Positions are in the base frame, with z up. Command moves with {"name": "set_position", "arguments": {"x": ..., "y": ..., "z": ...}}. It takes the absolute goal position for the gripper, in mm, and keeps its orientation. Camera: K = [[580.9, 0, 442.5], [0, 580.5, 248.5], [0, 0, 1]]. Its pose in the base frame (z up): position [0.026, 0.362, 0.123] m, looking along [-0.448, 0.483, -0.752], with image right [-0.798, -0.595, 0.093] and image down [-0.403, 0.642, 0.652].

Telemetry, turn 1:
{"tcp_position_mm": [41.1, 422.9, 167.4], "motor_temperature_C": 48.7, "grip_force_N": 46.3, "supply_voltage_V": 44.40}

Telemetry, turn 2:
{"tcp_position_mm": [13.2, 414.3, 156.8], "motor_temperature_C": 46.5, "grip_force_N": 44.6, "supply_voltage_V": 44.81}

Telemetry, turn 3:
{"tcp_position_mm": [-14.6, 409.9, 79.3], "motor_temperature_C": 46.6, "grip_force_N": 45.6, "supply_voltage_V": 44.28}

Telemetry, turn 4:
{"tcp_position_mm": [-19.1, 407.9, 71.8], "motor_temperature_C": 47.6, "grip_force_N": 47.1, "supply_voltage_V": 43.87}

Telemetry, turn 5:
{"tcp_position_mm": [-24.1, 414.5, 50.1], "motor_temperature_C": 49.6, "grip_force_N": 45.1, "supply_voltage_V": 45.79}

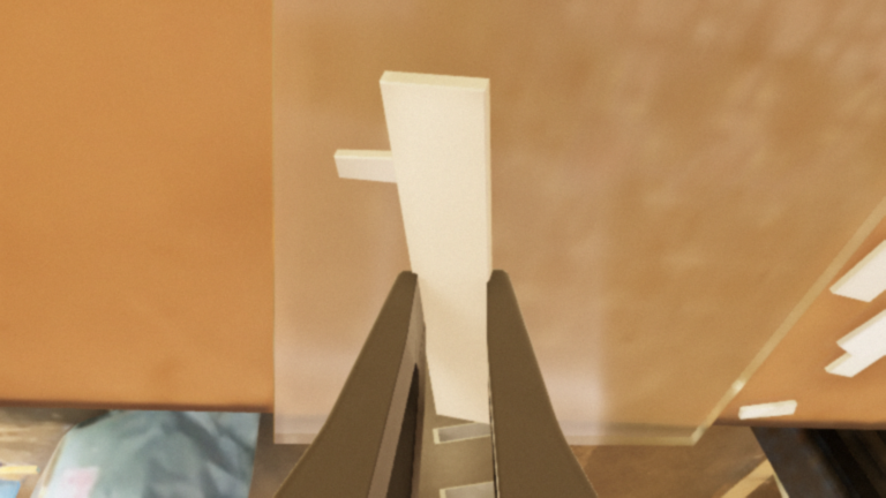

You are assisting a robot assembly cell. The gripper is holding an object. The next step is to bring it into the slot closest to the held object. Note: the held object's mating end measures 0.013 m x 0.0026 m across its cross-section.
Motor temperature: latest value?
49.6 C

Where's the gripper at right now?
[-24.1, 414.5, 50.1]

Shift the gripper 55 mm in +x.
{"name": "set_position", "arguments": {"x": 30.9, "y": 414.5, "z": 50.1}}
